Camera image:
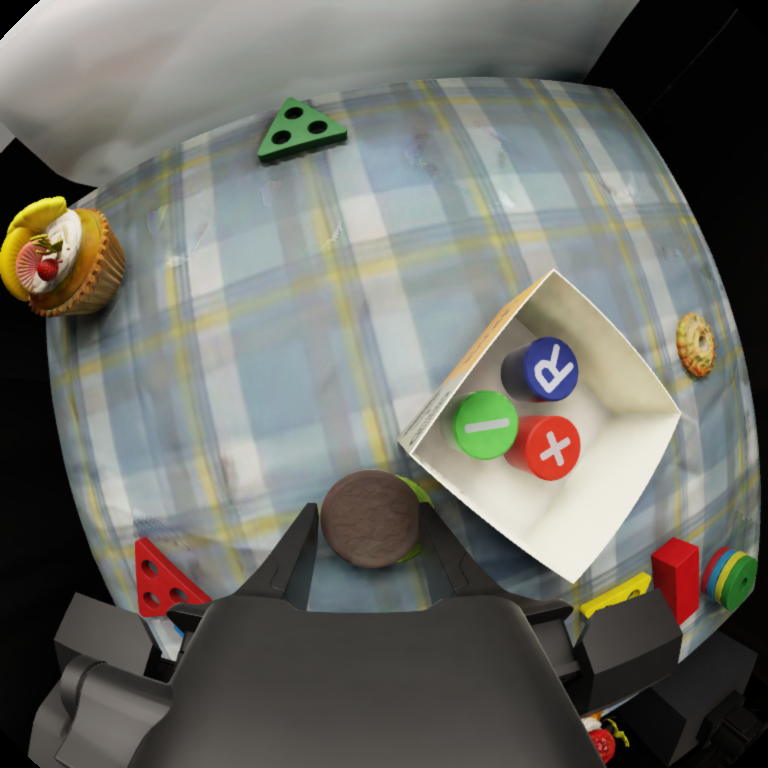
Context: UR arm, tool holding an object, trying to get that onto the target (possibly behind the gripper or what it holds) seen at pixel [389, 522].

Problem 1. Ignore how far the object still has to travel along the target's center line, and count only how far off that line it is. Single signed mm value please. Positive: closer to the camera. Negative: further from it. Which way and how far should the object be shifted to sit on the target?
-5
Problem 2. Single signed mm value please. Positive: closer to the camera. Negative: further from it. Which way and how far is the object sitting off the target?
5
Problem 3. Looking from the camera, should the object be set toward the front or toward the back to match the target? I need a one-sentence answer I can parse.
It should be set toward the back.
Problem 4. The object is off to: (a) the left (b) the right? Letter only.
a
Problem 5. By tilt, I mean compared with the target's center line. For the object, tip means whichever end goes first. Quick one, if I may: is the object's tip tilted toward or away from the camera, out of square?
Away
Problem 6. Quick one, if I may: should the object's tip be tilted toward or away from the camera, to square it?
Toward
